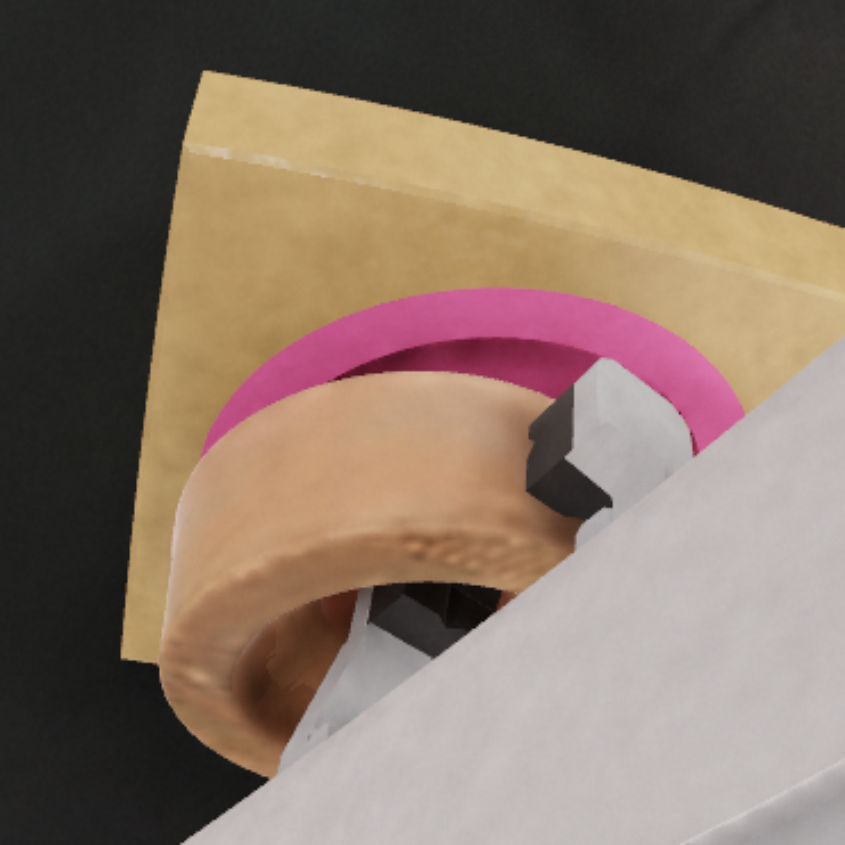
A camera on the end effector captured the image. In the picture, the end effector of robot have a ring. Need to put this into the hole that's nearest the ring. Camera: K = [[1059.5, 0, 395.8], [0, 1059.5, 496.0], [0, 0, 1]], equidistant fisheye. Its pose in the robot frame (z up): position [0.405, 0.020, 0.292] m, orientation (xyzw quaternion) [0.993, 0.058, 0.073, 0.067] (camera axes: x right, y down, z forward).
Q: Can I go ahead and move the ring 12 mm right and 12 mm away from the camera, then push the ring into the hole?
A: Yes. It's already straight, so go ahead.
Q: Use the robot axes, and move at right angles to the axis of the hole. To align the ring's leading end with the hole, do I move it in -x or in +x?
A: +x
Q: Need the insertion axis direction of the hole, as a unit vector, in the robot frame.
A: [0.00, 0.67, -0.75]
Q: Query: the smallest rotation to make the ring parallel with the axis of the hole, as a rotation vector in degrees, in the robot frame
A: [1, 0, 0]
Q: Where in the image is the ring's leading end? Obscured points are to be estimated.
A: (411, 542)
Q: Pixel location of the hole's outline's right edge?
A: (699, 494)
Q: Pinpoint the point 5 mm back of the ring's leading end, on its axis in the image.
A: (412, 565)
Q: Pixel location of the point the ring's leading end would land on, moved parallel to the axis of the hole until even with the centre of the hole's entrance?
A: (409, 468)
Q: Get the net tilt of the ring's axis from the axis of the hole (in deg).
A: 1°
